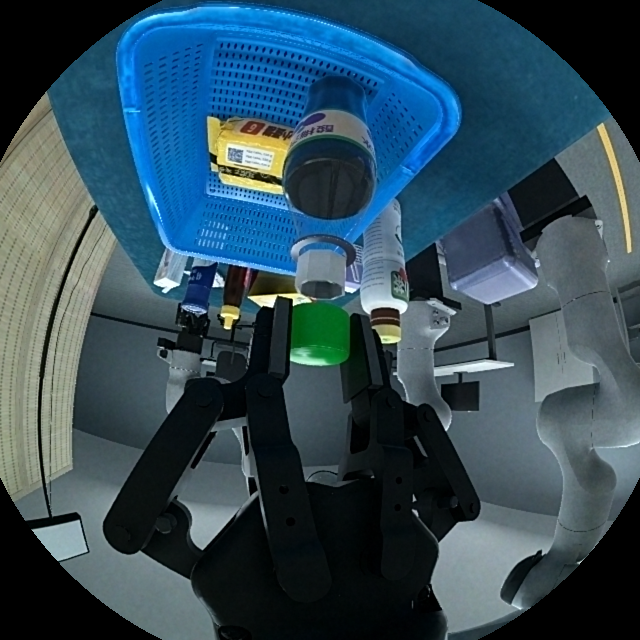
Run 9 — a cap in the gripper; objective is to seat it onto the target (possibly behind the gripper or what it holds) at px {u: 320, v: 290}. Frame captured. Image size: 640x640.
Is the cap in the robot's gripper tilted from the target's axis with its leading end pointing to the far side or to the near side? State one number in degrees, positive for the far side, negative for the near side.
+9

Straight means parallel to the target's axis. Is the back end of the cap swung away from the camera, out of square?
No
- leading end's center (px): (317, 318)
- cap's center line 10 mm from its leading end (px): (315, 338)
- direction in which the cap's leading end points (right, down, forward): [0.05, -0.90, 0.43]
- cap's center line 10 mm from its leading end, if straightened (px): (315, 339)
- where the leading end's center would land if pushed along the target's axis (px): (319, 291)
